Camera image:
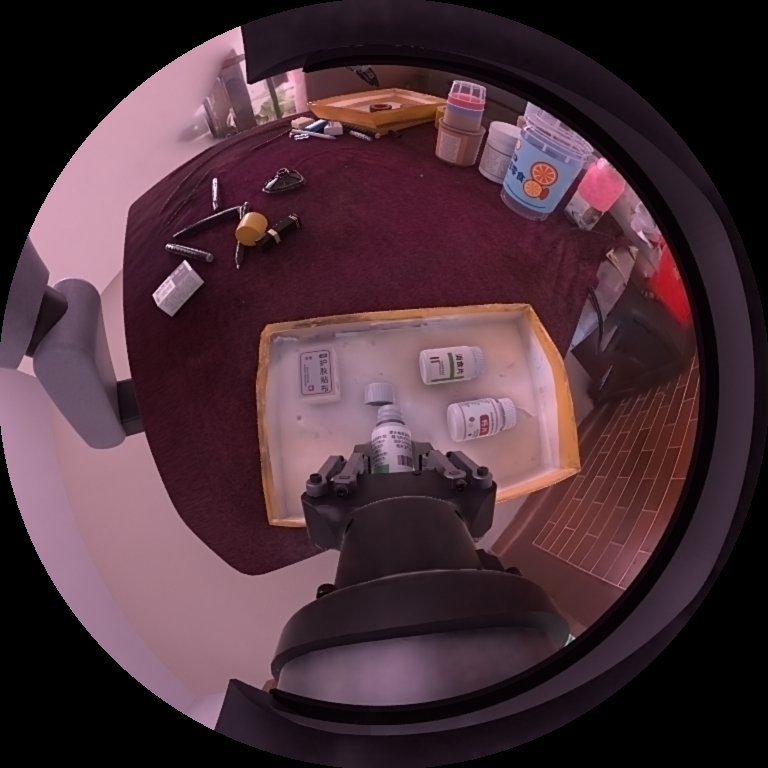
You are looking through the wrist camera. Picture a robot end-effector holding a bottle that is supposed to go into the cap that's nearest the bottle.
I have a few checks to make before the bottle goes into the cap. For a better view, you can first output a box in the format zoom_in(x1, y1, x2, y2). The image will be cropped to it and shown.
zoom_in(340, 390, 450, 500)
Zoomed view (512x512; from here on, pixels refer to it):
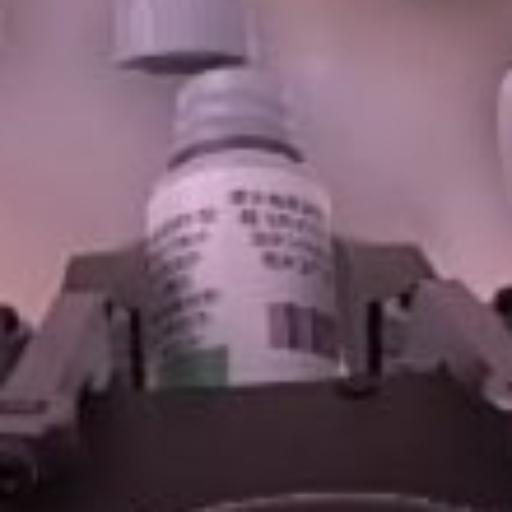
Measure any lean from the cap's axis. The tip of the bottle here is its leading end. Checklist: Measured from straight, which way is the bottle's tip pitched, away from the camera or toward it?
The tip is pitched 24° away from the camera.
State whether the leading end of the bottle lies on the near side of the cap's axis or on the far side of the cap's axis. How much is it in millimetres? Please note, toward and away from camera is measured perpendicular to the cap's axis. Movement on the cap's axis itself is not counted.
Can't tell exactly from this view: somewhere between 14.0 mm to the near side and 10.0 mm to the far side. A closer look or another angle would help.
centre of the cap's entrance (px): x=184, y=63
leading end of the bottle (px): x=232, y=97
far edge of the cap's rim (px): x=186, y=73
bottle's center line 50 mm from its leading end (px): x=244, y=339
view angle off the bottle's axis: 58°
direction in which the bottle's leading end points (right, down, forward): [-0.03, -0.79, 0.61]
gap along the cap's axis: 8.1 mm
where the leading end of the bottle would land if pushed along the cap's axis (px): x=231, y=56
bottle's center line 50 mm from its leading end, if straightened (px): x=242, y=355
